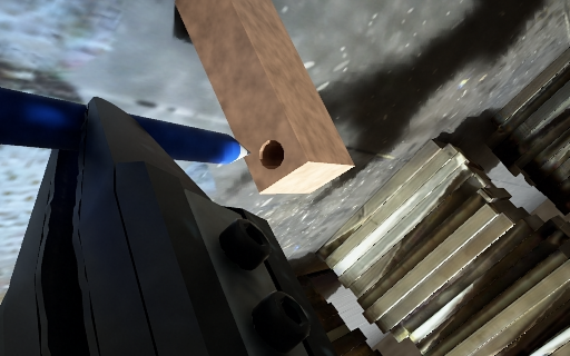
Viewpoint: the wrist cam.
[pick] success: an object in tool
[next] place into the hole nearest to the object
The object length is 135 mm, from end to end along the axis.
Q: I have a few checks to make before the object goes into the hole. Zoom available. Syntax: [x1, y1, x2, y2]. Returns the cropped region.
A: [120, 70, 290, 240]
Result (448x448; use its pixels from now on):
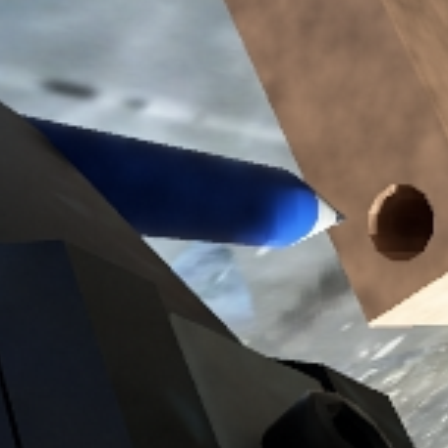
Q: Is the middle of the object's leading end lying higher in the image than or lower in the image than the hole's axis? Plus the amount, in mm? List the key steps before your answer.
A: Leading end at (343, 218), hole at (400, 222)
Gap along the axis ≈ 10.6 mm
Pushed straight in, it lands at (399, 223)
Its miss has a component of 1.0 px toward the bottom of the picture
Scale that way ≈ 9.09 px/mm
Offset = 1.0 / 9.09 = 0.1 mm
Answer: lower, 0.1 mm
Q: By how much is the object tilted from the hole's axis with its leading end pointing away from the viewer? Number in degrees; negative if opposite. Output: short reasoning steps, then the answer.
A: If it were straight, the object would be seen about 35° from end-on
It's seen about 25° from end-on
Its rear end leans 35 - 25 = 10° toward the viewer, so its leading end points away from the viewer
Answer: +10
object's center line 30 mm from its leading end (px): (190, 195)
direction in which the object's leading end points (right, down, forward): [0.36, 0.02, 0.93]
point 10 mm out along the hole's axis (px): (348, 217)
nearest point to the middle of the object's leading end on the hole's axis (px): (344, 217)
